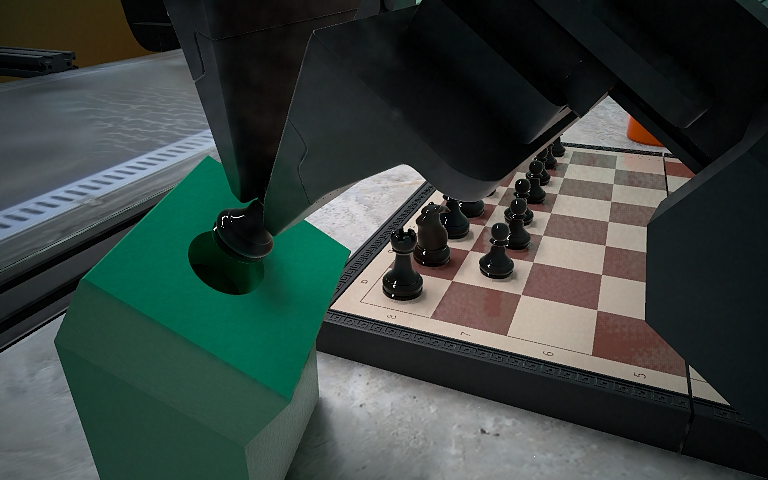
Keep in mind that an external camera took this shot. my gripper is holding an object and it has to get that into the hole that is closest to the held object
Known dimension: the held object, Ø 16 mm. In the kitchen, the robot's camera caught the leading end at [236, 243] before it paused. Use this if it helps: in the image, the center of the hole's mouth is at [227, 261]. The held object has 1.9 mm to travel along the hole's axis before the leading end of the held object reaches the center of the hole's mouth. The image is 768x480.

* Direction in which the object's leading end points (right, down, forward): [-0.63, 0.69, 0.35]
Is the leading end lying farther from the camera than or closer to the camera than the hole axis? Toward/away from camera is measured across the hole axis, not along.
Farther
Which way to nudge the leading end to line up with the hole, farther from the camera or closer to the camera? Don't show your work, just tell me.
Closer
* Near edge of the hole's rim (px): [210, 287]
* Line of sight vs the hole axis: 44 degrees
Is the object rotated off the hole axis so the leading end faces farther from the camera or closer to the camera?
Closer
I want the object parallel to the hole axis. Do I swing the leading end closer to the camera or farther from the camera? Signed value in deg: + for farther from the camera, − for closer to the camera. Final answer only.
13
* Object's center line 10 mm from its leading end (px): [258, 216]
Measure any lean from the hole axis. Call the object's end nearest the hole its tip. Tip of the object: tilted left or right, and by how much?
Left by 4°
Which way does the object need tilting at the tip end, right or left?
Right
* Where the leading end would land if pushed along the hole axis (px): [233, 248]
